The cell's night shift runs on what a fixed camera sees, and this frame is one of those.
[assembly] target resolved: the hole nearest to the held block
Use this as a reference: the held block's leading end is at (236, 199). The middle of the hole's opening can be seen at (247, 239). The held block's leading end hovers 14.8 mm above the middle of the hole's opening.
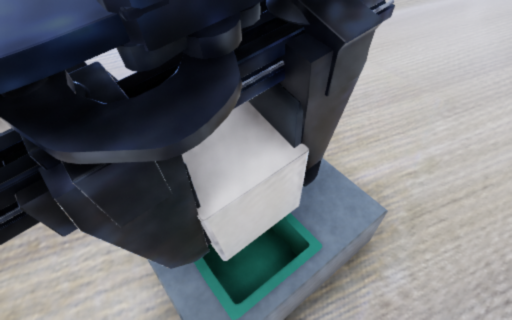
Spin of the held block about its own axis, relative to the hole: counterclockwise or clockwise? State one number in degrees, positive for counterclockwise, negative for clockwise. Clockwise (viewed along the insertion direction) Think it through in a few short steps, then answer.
Across its bottom, its midline runs from (197, 226) to (271, 175)
Matched to the hole, that would run from (197, 226) to (271, 174)
So it's rolled about 0°
So: 0
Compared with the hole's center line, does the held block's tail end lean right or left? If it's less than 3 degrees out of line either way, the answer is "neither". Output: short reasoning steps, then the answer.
Bottom at (236, 199)
20 mm back along its center line: (230, 165)
If it were straight, that would be at (231, 160)
The difference has a component of 1.4 px left
At about 3.65 px/mm, that's 1.4 / 3.65 = 0.4 mm
Its tail end leans asin(0.4 / 20) = 1° that way, so its bottom points right
So: neither
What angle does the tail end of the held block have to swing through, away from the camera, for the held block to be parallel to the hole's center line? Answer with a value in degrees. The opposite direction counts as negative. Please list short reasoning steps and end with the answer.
If it were straight, the held block would be seen about 33° from end-on
It's seen about 28° from end-on
Its tail end leans 33 - 28 = 5° toward the camera, so its bottom points away from the camera
So: 5
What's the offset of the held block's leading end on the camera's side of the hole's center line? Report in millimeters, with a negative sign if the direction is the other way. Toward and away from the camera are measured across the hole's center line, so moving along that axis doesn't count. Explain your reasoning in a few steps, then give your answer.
Bottom at (236, 199), hole at (247, 239)
Gap along the axis ≈ 14.8 mm
Pushed straight in, it lands at (239, 221)
Its miss has a component of 19.1 px away from the camera
Scale that way ≈ 2.56 px/mm
Offset = 19.1 / 2.56 = 7.5 mm
So: -7.5
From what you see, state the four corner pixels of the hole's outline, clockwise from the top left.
(186, 234), (256, 188), (310, 245), (236, 306)
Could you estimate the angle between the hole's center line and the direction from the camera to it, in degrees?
25 degrees
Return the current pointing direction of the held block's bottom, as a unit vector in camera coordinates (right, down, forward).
[0.03, 0.57, 0.82]
